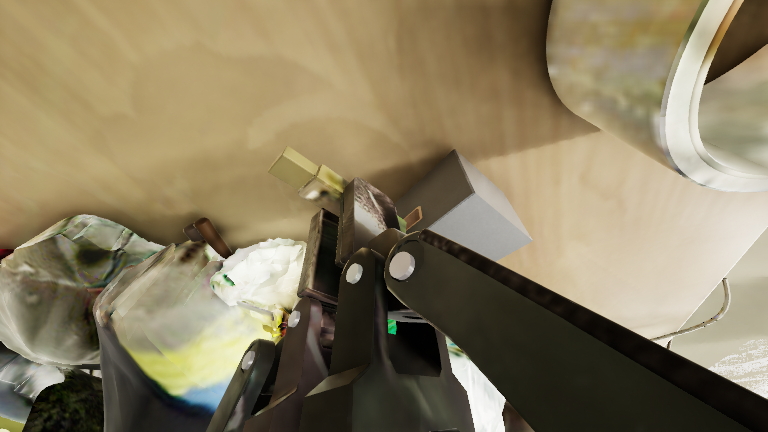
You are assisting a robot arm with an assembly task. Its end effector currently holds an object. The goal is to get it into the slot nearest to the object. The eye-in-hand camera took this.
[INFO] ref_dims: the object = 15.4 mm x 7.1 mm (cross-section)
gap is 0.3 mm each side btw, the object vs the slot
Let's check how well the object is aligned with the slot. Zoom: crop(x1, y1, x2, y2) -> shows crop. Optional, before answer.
crop(270, 150, 470, 350)
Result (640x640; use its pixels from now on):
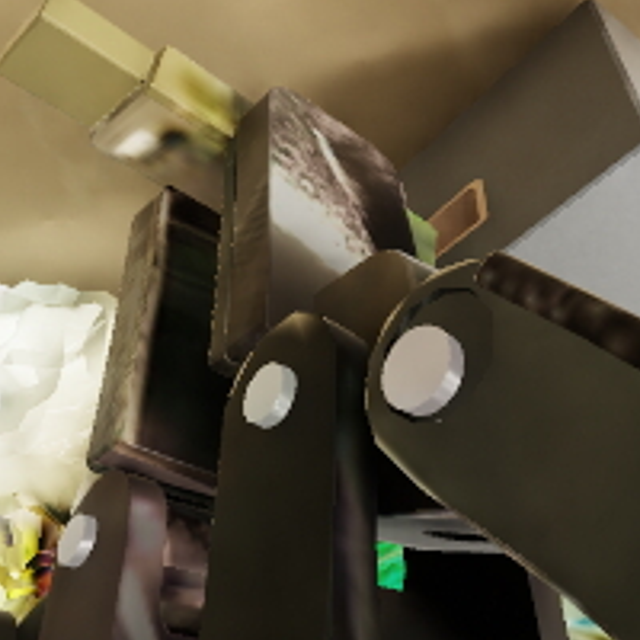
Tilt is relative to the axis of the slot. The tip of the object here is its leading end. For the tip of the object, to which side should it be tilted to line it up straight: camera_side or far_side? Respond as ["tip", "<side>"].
["tip", "camera_side"]
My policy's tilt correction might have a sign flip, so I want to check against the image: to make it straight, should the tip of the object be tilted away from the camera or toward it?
The tip should be tilted toward the camera.
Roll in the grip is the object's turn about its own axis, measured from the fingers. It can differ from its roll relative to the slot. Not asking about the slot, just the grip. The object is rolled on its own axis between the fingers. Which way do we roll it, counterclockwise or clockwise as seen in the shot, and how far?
Counterclockwise, 15°
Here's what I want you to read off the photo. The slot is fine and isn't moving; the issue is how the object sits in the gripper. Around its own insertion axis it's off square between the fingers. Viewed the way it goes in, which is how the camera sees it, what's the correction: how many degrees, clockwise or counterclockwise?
15 degrees counterclockwise
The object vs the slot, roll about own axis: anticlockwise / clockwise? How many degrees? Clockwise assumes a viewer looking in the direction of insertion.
Clockwise, 13 degrees
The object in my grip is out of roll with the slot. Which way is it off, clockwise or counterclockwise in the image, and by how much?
Clockwise, by 13°.
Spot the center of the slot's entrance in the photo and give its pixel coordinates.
(437, 234)
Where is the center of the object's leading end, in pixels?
(395, 265)
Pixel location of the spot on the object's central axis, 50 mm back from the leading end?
(73, 62)
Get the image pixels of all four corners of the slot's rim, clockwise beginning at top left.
(400, 247), (474, 183), (479, 220), (401, 283)
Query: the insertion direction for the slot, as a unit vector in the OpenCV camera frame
[0.78, 0.48, 0.41]
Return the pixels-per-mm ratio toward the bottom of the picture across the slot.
7.0
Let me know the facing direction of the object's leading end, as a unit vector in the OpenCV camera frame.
[0.71, 0.47, 0.52]
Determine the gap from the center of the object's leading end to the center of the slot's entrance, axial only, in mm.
3 mm
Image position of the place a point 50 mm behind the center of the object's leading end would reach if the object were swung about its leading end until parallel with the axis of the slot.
(63, 68)
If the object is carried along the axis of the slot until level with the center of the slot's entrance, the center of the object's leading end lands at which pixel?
(412, 275)
